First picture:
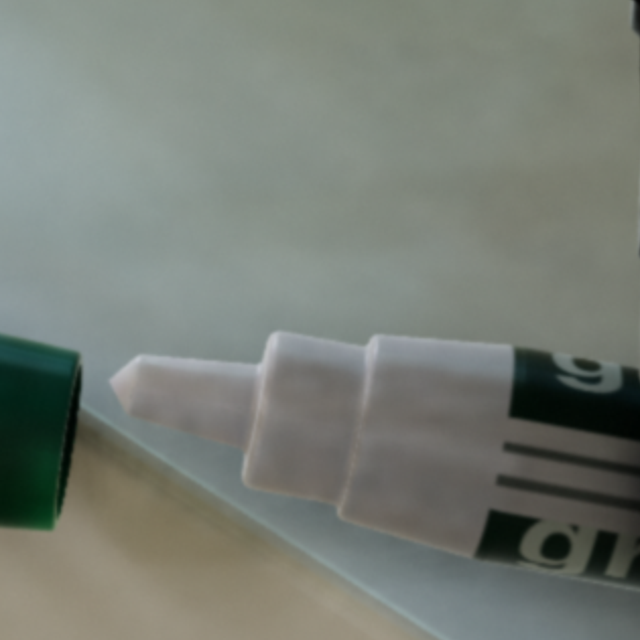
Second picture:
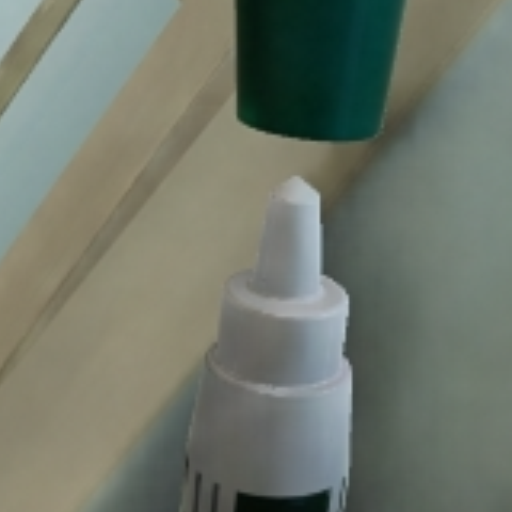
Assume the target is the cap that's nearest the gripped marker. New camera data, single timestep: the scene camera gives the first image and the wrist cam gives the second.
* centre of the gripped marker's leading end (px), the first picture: [108, 380]
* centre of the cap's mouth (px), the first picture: [68, 442]
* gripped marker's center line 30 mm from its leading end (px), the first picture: [477, 449]
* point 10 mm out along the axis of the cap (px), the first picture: [188, 460]
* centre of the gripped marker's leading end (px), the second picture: [296, 175]
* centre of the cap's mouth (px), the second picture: [308, 124]
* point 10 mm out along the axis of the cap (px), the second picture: [298, 217]
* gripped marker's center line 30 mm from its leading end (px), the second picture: [268, 446]
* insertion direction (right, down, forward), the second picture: [0.04, -0.92, -0.40]
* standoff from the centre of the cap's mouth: 3 mm
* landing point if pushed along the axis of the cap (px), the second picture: [299, 145]
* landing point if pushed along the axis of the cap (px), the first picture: [72, 375]

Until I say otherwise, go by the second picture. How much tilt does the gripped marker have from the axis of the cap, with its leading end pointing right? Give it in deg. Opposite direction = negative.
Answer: -1

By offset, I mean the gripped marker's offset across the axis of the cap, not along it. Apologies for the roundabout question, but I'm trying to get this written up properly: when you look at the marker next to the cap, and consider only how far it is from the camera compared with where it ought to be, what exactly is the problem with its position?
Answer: It's too close to the camera

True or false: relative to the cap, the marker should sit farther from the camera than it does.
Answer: True

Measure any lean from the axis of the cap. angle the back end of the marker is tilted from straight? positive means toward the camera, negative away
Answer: -4°

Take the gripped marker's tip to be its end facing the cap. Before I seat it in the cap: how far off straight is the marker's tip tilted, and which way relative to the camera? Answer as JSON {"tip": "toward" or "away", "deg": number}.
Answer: {"tip": "toward", "deg": 4}

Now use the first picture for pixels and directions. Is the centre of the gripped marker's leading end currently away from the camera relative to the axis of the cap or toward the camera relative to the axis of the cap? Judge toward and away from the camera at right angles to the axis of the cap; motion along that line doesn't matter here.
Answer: toward

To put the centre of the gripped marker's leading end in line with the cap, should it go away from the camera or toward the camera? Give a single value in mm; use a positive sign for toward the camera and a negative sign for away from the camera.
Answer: -8
